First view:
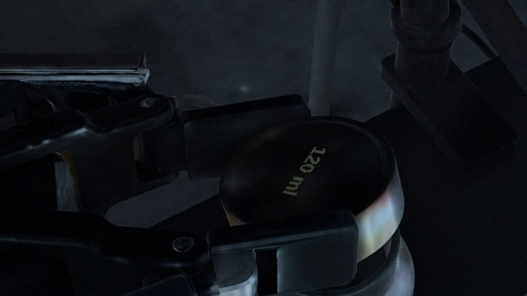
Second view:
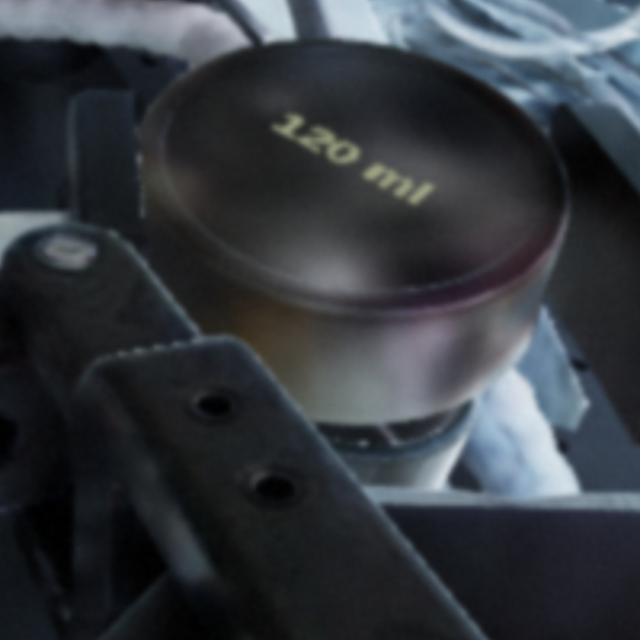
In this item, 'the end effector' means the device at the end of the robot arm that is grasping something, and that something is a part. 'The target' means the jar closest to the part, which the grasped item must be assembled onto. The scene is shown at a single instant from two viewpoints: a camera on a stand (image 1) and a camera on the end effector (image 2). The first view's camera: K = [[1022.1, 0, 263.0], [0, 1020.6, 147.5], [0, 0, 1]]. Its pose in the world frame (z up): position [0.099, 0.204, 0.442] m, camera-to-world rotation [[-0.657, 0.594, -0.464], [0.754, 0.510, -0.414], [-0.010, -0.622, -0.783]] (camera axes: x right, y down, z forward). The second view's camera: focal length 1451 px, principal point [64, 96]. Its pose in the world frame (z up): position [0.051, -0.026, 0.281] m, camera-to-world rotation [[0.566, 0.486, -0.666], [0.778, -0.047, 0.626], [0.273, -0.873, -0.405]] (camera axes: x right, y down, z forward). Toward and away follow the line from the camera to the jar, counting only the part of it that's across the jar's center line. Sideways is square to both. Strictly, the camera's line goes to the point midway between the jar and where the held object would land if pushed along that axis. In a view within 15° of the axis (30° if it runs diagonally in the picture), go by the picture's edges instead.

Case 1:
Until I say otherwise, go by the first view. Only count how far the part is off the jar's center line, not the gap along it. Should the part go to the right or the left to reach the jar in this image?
The right
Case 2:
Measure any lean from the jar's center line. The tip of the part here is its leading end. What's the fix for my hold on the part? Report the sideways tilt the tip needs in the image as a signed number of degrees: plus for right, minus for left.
-15°
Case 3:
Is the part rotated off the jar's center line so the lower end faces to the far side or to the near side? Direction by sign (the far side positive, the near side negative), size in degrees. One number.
-10
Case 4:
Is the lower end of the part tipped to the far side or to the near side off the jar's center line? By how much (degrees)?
Near side, 10°
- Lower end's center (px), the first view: [317, 212]
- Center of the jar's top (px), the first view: [319, 228]
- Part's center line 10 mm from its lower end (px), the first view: [310, 187]
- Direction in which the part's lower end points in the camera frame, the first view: [0.25, 0.74, 0.63]
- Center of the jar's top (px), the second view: [302, 323]
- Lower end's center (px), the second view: [330, 266]
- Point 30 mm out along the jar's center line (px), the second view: [393, 107]
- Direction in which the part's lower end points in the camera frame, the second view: [-0.03, 0.81, 0.58]
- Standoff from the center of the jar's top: 8.8 mm
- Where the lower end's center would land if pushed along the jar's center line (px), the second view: [305, 327]
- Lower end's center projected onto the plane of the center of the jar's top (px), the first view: [316, 229]
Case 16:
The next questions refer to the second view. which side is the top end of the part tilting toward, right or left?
left
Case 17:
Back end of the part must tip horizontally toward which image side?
Right
